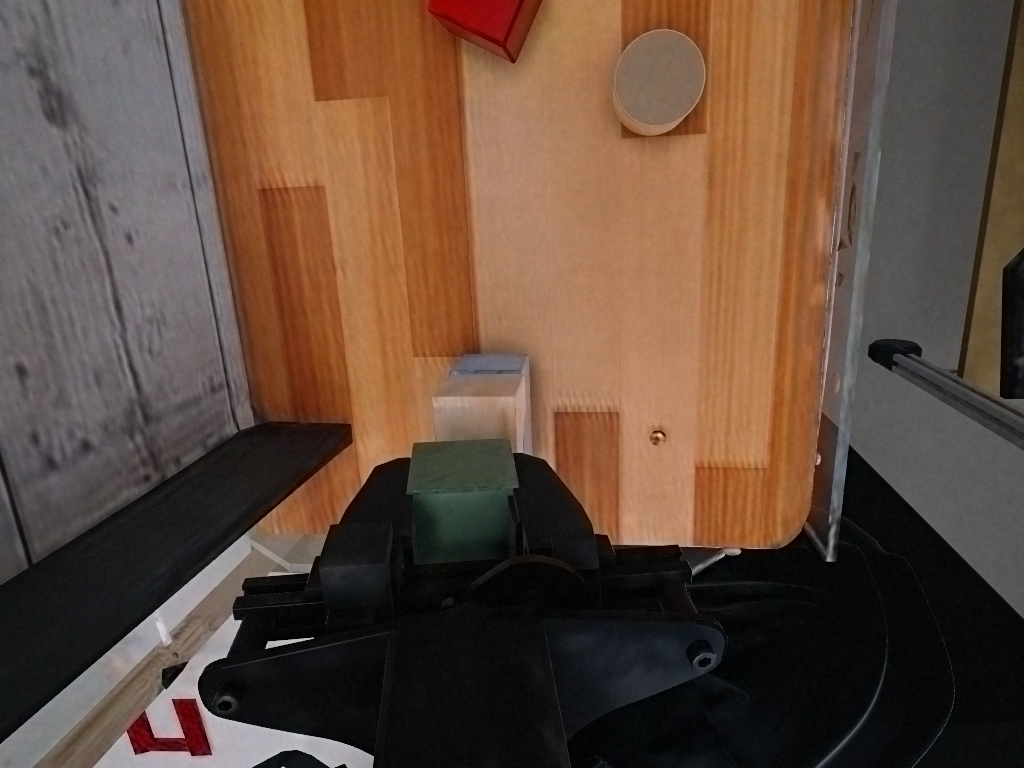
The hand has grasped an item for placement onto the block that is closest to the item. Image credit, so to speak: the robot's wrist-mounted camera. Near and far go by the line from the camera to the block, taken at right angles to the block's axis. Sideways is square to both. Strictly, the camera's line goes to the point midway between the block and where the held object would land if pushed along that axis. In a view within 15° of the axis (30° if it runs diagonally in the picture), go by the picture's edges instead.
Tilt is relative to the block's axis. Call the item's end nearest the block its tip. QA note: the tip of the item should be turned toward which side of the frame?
Right
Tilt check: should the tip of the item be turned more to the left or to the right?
right
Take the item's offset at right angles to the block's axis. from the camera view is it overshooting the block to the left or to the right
to the right
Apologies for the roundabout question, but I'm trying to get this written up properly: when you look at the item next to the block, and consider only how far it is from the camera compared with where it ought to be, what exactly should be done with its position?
Move it closer to the camera
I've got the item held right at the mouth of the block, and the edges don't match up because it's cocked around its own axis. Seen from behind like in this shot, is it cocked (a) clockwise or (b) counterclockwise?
a
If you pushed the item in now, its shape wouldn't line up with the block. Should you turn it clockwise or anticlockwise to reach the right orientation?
Turn it anticlockwise.
